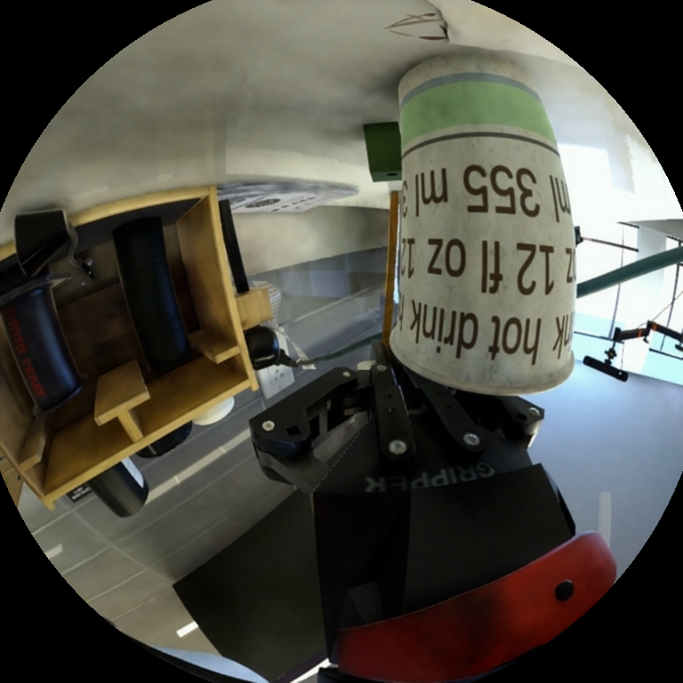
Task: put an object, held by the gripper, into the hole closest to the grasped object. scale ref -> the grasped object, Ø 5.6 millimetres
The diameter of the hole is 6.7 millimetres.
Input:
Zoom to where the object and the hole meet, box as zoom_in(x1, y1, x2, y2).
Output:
zoom_in(340, 150, 440, 250)
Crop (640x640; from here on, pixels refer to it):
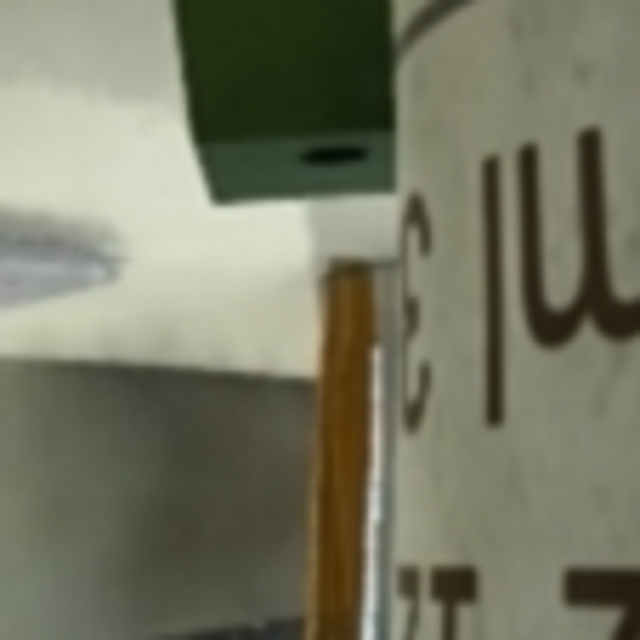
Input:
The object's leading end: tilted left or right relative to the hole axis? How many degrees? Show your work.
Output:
Leading end at (351, 258)
30 mm back along its center line: (341, 578)
If it were straight, that would be at (382, 578)
The difference has a component of 40.7 px left
At about 10.92 px/mm, that's 40.7 / 10.92 = 3.7 mm
Its rear end leans asin(3.7 / 30) = 7° that way, so its leading end points right
Answer: right, 7 degrees
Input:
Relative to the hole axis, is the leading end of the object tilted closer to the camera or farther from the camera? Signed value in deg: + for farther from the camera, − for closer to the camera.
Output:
4
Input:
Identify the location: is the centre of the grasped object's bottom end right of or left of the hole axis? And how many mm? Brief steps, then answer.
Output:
Leading end at (351, 258), hole at (333, 155)
Gap along the axis ≈ 9.9 mm
Pushed straight in, it lands at (339, 156)
Its miss has a component of 5.1 px right
Scale that way ≈ 11.07 px/mm
Offset = 5.1 / 11.07 = 0.5 mm
Answer: right, 0.5 mm
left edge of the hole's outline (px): (296, 158)
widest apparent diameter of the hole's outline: 74 px
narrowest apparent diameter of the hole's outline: 16 px
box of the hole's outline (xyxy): [296, 147, 370, 164]
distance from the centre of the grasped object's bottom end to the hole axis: 0.7 mm
